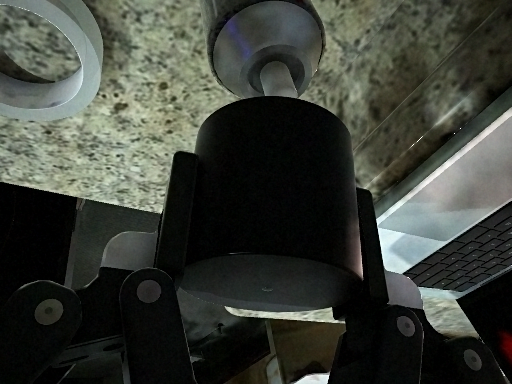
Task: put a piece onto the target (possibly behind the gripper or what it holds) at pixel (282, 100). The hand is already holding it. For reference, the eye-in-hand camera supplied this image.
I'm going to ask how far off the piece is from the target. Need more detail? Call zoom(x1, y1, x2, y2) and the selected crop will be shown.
zoom(140, 50, 360, 270)
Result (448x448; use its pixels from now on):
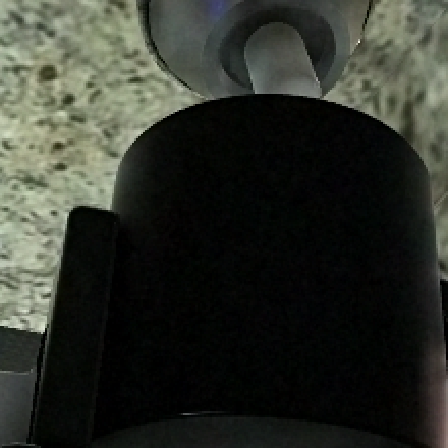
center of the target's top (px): (290, 102)
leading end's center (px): (271, 204)
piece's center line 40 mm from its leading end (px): (260, 436)
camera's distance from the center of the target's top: 15.5 cm
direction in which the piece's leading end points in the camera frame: [0.06, -0.86, 0.51]
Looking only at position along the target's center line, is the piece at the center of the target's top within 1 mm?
no
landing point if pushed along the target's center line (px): (244, 101)
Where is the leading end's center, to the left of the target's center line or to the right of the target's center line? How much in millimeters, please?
left, 8.2 mm
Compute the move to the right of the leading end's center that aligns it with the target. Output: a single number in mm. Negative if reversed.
8.2
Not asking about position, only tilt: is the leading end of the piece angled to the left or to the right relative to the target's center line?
right
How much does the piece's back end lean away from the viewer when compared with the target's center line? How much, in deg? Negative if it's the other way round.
4
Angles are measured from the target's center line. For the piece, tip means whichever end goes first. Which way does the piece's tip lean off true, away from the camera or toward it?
Toward
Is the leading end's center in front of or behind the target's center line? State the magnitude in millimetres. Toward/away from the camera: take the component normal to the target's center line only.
in front, 3.6 mm
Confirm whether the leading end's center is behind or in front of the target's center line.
in front
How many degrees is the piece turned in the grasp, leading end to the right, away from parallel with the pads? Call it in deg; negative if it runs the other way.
1
